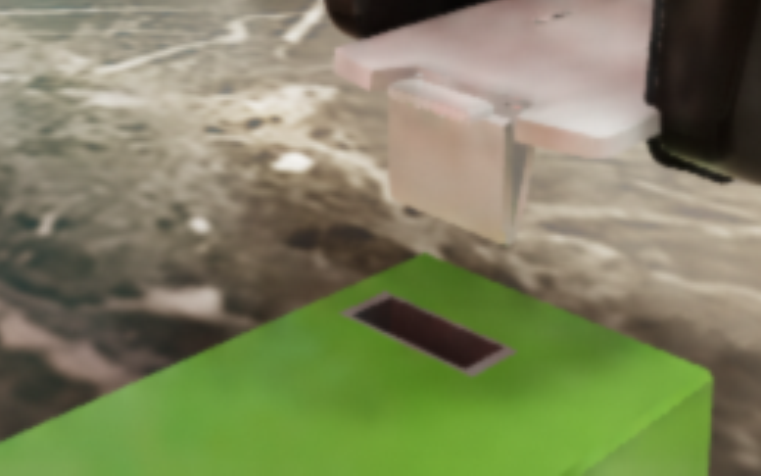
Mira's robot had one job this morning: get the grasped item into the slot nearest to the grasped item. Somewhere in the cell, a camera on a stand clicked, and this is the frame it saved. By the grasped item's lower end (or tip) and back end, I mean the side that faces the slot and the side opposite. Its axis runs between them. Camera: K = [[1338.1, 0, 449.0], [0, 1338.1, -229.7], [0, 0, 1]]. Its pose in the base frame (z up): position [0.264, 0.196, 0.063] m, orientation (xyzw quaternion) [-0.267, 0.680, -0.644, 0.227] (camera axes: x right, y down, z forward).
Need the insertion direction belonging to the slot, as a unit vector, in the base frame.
[0.00, 0.00, -1.00]
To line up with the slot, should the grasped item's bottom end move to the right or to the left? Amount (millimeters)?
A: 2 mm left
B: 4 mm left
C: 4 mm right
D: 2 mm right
A
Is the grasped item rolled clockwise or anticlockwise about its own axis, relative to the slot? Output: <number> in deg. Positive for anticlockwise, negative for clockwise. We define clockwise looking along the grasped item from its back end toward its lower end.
+0.6
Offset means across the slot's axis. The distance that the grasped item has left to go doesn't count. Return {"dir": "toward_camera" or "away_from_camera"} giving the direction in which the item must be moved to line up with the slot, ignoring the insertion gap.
{"dir": "away_from_camera"}
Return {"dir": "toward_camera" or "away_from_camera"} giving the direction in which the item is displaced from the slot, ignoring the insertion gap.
{"dir": "toward_camera"}
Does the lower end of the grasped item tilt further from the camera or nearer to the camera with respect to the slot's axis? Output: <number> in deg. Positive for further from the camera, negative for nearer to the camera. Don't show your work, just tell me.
+1.3
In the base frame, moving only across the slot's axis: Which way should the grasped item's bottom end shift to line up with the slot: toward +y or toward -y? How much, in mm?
-y, 3 mm
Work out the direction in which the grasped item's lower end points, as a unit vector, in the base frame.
[0.02, -0.01, -1.00]
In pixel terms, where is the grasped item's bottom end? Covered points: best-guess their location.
(452, 220)
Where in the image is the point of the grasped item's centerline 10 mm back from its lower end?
(459, 81)
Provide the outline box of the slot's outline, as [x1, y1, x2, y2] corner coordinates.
[351, 296, 504, 369]
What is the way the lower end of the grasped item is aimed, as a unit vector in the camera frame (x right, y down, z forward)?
[-0.05, 0.99, 0.09]
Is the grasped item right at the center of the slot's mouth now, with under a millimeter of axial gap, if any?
No
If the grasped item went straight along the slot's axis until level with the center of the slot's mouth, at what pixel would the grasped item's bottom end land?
(447, 372)
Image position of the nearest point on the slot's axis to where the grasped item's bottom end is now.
(431, 188)
